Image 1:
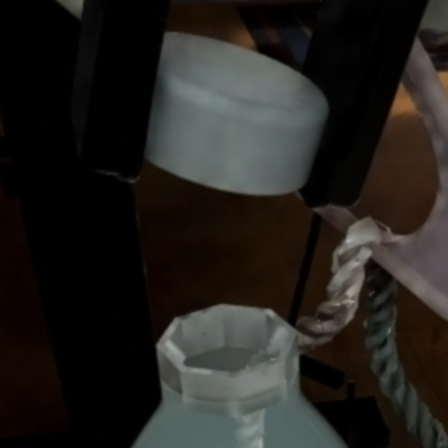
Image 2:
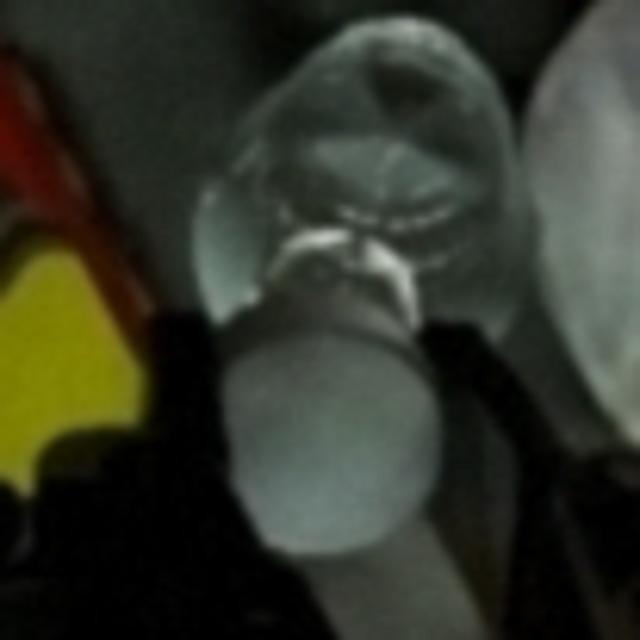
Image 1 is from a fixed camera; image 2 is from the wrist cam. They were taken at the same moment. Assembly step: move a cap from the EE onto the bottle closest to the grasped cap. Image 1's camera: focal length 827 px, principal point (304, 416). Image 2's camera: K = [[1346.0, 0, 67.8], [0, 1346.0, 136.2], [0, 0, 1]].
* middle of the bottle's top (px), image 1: (227, 337)
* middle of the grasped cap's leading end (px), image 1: (214, 149)
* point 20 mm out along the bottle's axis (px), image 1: (218, 230)
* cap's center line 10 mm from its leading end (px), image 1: (230, 83)
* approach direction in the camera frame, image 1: [0.01, 0.80, 0.60]
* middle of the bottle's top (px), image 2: (330, 320)
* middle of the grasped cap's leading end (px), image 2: (305, 398)
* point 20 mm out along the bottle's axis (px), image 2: (315, 362)
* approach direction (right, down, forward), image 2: [0.29, -0.15, 0.95]
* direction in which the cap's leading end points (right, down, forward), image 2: [-0.01, -0.26, 0.96]
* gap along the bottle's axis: 33.3 mm
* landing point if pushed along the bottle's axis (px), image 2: (332, 323)
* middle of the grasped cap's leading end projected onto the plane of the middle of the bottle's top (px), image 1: (229, 338)
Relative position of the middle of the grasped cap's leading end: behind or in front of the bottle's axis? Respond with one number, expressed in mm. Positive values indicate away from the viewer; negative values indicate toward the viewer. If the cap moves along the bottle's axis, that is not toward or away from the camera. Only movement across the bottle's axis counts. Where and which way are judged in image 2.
0.3
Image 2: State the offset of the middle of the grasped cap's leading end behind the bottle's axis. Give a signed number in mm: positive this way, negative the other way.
0.3
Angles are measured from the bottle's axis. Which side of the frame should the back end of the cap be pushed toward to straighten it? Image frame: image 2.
Left
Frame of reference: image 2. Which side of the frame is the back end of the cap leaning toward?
Right
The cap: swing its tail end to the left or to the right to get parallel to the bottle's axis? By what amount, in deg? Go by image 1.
left, 17.9 deg
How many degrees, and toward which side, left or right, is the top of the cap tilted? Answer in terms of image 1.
17.9 degrees, right
